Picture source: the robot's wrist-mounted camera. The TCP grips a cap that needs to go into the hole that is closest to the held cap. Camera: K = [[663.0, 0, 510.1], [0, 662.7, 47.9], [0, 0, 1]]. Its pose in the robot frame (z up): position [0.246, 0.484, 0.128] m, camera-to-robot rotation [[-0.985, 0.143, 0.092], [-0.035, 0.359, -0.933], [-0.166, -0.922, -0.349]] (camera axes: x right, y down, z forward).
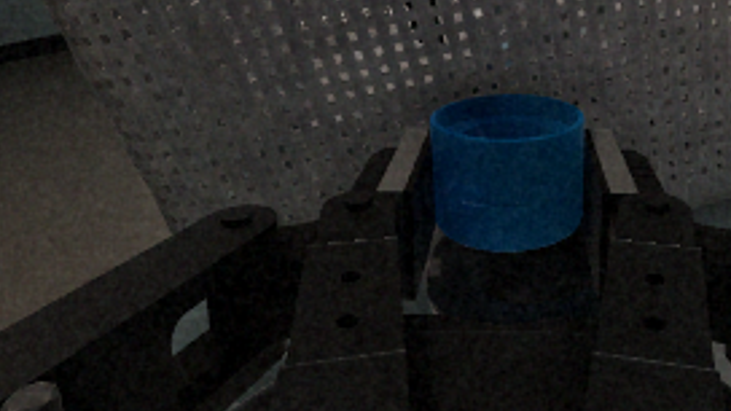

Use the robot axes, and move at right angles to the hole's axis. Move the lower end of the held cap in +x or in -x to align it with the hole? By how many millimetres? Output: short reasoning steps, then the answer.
Move right ≈ 5.8 mm, along [-0.99, -0.13, 0.00]
Move away from the camera ≈ 3.6 mm, along [0.13, -0.99, 0.00]
x: 5.8 × -0.99 + 3.6 × 0.13 = -5.3 mm
Final answer: 5.3 mm -x

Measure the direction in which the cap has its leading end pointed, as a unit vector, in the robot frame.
[0.14, 0.17, -0.98]

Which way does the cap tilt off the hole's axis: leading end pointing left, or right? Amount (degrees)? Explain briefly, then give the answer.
Leading end at (509,218)
20 mm back along its center line: (508,134)
If it were straight, that would be at (494,141)
The difference has a component of 14.9 px right
At about 4.6 px/mm, that's 14.9 / 4.6 = 3.2 mm
Its rear end leans asin(3.2 / 20) = 9° that way, so its leading end points left
Final answer: 9° left

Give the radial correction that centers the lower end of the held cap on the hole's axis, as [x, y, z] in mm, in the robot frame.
[-5.3, -4.4, 0.0]

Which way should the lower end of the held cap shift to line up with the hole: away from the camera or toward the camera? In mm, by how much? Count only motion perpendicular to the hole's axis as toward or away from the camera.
3.6 mm away

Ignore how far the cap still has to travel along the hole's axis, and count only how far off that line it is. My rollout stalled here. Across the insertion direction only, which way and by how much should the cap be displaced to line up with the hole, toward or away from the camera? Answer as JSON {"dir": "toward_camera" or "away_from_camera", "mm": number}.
{"dir": "away_from_camera", "mm": 3.6}

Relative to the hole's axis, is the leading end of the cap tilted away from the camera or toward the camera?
Toward

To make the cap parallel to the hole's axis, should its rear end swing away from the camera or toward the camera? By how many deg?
9° toward

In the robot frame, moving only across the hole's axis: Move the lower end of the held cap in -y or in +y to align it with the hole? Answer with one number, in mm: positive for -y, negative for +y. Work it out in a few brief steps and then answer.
Move right ≈ 5.8 mm, along [-0.99, -0.13, 0.00]
Move away from the camera ≈ 3.6 mm, along [0.13, -0.99, 0.00]
y: 5.8 × -0.13 + 3.6 × -0.99 = -4.3 mm
Final answer: 4.3
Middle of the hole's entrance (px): (541,251)
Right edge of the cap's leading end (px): (582,215)
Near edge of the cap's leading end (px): (517,255)
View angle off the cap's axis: 64°
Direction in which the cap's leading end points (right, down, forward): [0.02, 0.98, 0.20]
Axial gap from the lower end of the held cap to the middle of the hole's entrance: 13.3 mm
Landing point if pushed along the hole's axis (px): (519,266)
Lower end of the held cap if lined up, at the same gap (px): (533,204)
